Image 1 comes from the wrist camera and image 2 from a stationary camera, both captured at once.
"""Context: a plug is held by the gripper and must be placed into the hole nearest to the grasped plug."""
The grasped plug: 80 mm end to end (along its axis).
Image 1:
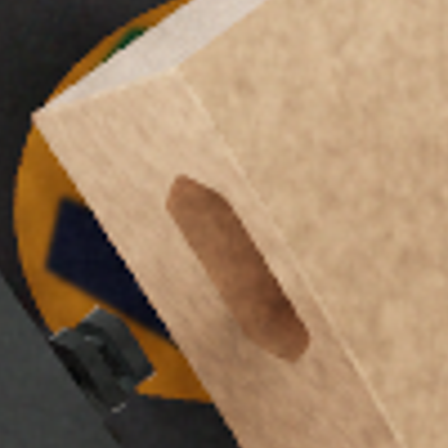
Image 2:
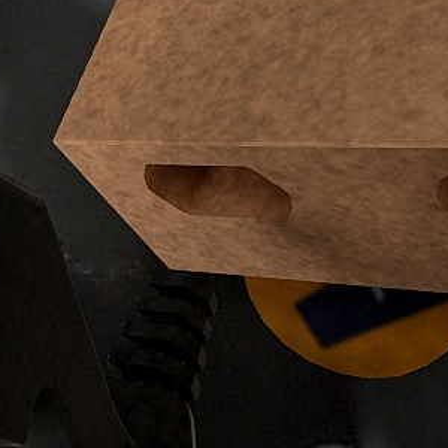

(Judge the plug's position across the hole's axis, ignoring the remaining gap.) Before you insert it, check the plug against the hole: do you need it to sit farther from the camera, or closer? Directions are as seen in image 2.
Closer
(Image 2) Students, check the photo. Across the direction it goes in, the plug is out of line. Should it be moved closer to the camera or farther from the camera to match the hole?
Closer
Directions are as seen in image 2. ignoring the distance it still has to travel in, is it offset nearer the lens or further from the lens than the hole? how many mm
further from the lens, 2.6 mm
